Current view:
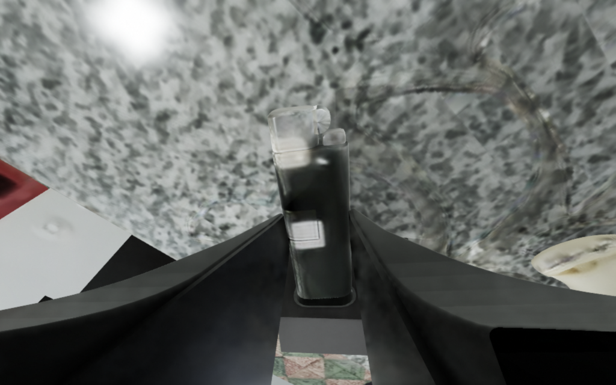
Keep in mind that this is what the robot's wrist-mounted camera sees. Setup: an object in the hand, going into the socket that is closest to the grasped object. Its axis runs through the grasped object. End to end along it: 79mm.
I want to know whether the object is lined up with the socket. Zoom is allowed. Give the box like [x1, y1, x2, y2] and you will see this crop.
[200, 80, 480, 360]
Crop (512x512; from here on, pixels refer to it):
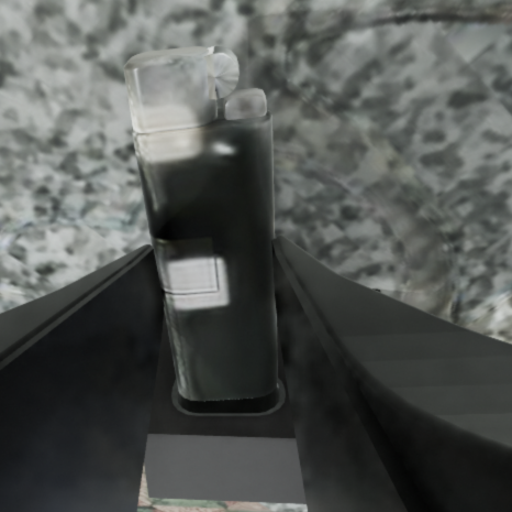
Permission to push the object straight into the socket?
Not yet. Tilt the object's back end 5 deg right and 3 deg towards the camera, pivoting on its leading end. Then slide it straight in.
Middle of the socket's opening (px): [228, 390]
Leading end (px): [227, 382]
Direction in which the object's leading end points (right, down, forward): [0.11, 0.87, 0.48]
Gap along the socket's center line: 2.8 mm
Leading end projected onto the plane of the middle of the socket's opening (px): [227, 390]
